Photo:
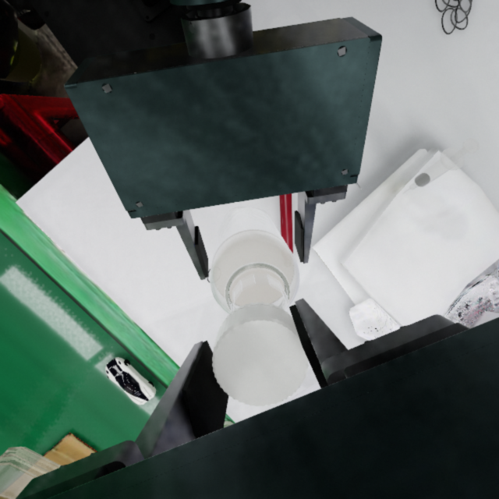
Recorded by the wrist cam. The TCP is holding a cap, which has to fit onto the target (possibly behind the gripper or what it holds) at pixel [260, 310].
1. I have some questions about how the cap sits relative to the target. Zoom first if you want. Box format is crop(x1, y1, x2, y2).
crop(190, 250, 360, 420)
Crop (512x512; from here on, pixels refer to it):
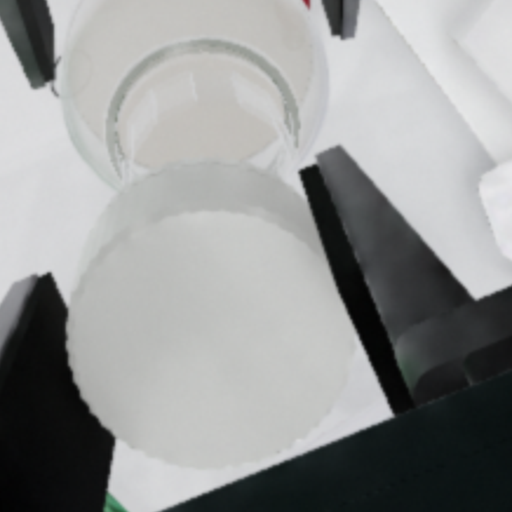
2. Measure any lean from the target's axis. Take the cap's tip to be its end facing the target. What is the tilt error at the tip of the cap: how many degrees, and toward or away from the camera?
7° away from the camera
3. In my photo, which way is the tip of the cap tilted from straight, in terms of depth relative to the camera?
Away from the camera
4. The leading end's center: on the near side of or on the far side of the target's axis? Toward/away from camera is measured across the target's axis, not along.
near side
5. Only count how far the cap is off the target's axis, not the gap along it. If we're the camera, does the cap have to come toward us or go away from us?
away from us
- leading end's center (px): [207, 278]
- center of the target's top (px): [211, 180]
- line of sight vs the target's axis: 27°
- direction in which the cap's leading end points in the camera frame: [0.00, -0.16, 0.99]
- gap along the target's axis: 34 mm
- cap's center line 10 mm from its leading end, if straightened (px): [213, 318]
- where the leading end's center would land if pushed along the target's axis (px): [192, 175]
